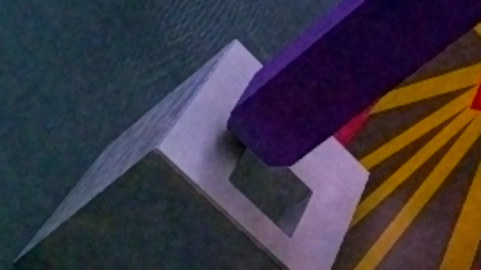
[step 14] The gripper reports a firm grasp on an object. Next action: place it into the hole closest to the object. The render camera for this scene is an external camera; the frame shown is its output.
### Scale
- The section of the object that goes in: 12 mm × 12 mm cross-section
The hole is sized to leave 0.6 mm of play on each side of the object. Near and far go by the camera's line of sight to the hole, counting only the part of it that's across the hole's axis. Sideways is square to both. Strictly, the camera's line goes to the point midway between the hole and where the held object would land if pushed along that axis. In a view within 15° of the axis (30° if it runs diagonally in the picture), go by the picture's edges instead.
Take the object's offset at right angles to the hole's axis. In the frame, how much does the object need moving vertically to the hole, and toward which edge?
8.0 mm, toward the bottom edge
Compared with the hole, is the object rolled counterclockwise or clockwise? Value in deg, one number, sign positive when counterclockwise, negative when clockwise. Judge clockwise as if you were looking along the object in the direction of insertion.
1
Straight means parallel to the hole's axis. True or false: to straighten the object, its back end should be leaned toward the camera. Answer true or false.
false
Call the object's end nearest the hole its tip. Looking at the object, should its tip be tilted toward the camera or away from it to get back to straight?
toward
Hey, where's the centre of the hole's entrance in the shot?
x=272, y=186
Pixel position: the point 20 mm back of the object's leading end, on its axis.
x=343, y=62
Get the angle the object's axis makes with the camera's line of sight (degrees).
54
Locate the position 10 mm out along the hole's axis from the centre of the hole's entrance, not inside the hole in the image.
x=316, y=154
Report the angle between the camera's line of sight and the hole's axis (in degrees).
55
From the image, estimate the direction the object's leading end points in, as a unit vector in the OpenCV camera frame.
[-0.75, 0.46, 0.48]
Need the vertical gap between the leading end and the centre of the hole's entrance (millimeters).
2.9
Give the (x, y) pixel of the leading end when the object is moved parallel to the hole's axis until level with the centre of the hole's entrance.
x=244, y=142
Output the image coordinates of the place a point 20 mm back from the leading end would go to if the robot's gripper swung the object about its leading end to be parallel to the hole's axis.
x=346, y=62
